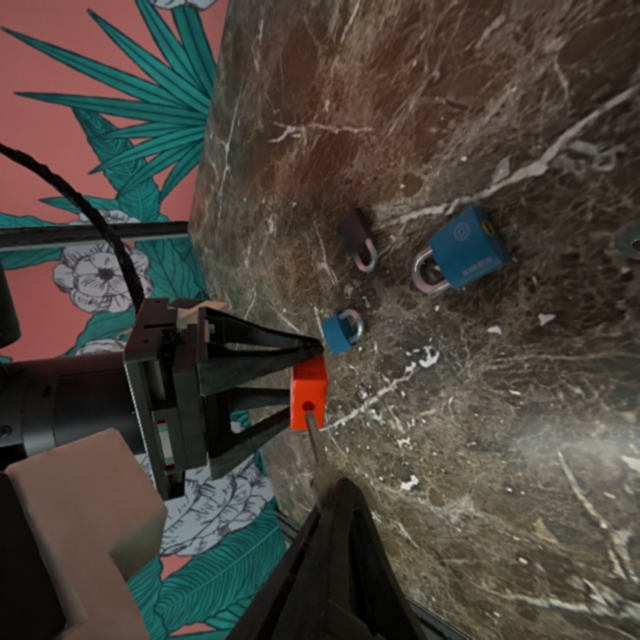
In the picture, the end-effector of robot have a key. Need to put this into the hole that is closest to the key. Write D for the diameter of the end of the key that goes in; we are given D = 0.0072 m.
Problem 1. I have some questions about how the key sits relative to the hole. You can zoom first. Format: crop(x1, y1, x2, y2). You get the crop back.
crop(260, 370, 370, 480)
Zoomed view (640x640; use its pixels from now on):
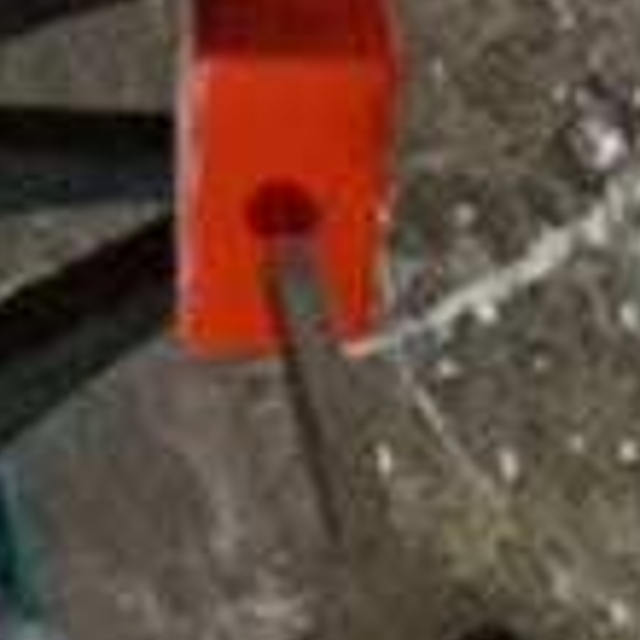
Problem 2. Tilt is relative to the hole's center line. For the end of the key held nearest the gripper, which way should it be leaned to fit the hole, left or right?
left
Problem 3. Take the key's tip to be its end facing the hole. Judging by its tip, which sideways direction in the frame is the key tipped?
Left
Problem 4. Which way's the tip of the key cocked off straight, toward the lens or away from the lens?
Toward
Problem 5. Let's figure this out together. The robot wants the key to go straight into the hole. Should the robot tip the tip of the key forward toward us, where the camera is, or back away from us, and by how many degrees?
Back away from us, 16 degrees.
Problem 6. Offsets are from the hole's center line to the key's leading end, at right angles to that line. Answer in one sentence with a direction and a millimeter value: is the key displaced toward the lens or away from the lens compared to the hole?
It is displaced 5.6 mm toward the lens.
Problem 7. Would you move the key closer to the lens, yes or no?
No
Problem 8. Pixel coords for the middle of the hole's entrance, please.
[284, 211]
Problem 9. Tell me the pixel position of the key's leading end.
[282, 240]
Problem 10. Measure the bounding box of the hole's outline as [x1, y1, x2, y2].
[243, 180, 325, 243]
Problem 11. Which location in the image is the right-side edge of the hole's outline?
[326, 207]
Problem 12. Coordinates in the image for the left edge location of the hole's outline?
[242, 215]
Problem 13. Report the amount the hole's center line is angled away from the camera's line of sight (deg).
43 degrees
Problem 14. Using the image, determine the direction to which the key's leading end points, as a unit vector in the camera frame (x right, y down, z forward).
[-0.26, -0.66, 0.71]
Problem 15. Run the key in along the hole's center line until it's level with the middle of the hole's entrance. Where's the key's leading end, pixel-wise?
[276, 169]
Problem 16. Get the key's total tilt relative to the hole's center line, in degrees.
19 degrees
